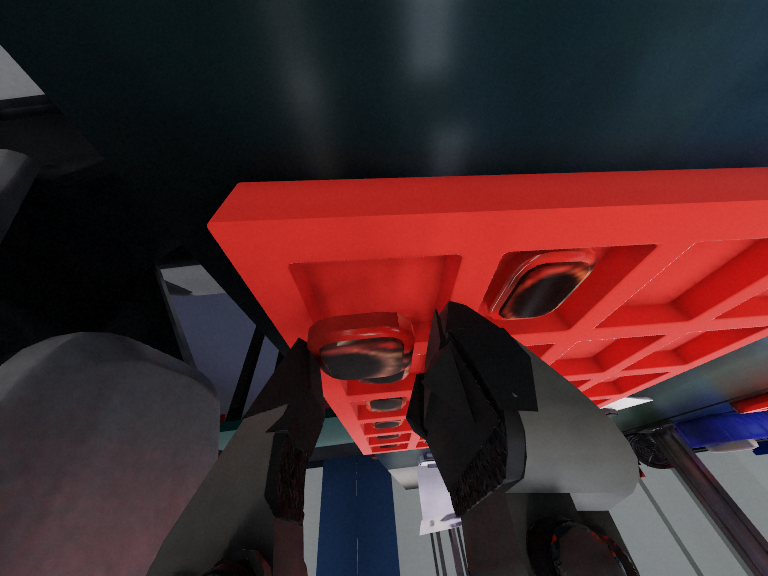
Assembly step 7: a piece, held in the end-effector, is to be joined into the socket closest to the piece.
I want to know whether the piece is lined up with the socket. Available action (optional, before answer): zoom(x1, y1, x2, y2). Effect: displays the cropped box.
zoom(210, 150, 610, 550)
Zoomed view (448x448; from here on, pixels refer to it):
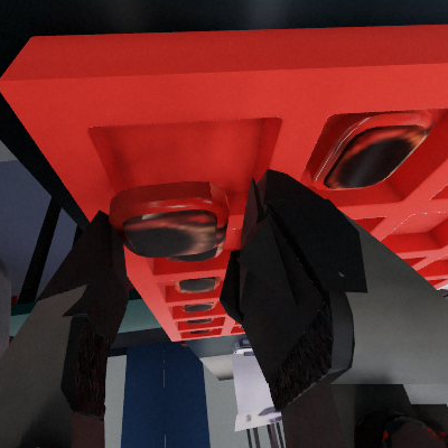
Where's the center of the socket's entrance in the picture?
(191, 181)
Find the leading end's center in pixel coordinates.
(172, 209)
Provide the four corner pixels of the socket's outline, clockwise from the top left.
(85, 128), (287, 113), (255, 214), (128, 225)
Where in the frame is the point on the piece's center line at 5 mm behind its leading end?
(173, 224)
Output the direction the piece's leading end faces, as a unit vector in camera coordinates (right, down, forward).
[-0.10, -0.79, 0.61]
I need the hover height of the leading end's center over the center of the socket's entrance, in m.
0.0086
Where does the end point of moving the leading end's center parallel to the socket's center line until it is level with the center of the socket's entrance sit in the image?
(171, 187)
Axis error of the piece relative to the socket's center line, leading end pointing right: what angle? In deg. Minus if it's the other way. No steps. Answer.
0
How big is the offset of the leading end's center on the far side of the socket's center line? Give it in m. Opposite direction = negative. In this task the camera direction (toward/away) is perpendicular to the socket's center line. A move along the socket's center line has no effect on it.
0.0025
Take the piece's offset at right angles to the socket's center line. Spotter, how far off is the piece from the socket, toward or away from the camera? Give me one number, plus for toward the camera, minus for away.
-2.5 mm
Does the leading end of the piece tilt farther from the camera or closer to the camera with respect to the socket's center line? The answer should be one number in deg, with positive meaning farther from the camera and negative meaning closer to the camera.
-4
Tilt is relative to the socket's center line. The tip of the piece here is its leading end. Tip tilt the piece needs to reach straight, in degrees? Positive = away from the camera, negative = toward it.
+4°
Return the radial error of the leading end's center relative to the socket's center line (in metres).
0.0071
